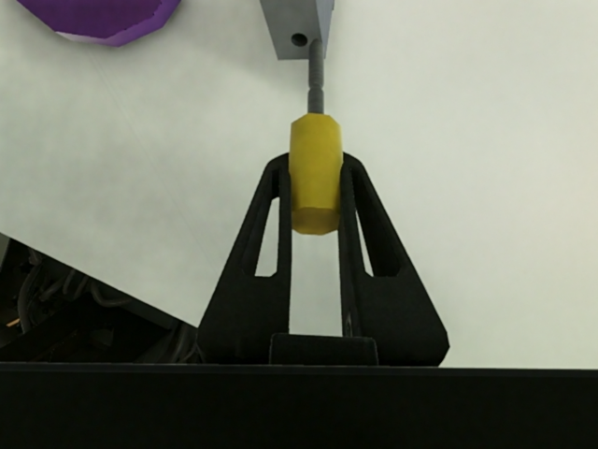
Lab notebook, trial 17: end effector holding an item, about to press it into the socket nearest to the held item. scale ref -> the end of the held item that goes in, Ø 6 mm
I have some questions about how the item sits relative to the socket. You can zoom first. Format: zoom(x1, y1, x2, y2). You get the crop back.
zoom(260, 0, 390, 130)
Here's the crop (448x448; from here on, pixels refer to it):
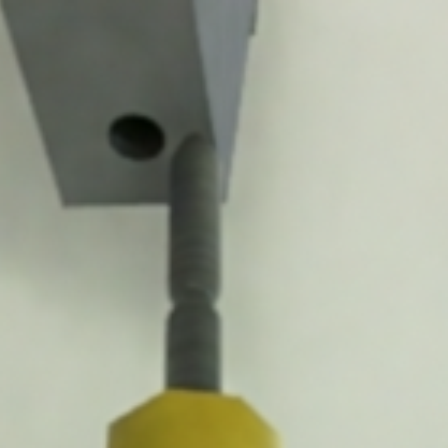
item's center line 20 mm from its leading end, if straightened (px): (174, 284)
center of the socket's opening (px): (136, 137)
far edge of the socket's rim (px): (133, 160)
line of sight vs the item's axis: 35 degrees
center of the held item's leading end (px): (195, 144)

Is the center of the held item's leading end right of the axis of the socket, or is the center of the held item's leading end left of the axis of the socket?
right

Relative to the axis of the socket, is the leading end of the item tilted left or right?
left

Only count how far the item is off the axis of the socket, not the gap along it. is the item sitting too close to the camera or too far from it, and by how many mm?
too close to the camera, 4 mm

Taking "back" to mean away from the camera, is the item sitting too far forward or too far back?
too far forward
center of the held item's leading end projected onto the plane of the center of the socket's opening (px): (198, 125)

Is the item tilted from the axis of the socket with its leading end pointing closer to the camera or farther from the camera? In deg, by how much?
11 degrees farther

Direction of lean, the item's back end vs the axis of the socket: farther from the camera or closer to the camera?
closer
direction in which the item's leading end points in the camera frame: [0.03, -0.88, 0.48]
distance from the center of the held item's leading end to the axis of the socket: 8 mm
